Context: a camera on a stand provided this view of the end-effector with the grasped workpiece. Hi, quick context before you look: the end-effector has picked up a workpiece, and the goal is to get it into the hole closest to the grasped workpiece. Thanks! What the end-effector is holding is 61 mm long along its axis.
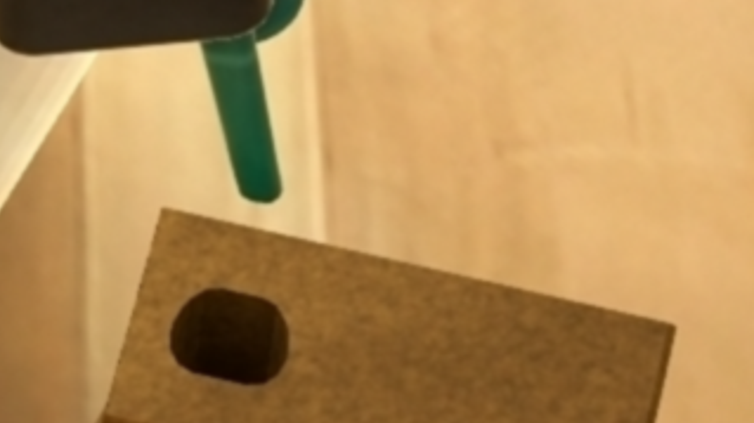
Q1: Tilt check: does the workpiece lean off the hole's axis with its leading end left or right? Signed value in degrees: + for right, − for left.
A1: 10.2
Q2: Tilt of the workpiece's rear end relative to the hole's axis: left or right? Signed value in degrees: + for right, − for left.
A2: -10.2
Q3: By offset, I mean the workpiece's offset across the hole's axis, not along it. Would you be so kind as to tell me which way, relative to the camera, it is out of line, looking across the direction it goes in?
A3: Away from the camera
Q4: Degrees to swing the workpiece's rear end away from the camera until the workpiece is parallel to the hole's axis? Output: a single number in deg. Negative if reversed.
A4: 3.3
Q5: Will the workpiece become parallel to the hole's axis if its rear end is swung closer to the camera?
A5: no
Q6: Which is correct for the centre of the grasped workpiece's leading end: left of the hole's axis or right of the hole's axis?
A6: right
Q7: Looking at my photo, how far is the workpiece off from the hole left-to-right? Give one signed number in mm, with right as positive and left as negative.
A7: +1.0 mm
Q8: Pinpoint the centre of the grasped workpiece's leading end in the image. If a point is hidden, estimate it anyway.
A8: [262, 196]
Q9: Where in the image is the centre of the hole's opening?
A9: [231, 335]
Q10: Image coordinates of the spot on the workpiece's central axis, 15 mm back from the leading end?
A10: [242, 98]
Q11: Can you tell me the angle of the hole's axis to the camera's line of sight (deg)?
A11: 32.8
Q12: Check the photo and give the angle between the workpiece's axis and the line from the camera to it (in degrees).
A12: 32.1
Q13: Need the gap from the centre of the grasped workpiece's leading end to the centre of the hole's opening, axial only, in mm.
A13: 12.8
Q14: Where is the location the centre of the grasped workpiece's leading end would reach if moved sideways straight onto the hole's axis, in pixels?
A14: [242, 251]
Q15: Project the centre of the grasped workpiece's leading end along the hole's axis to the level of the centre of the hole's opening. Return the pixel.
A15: [251, 281]
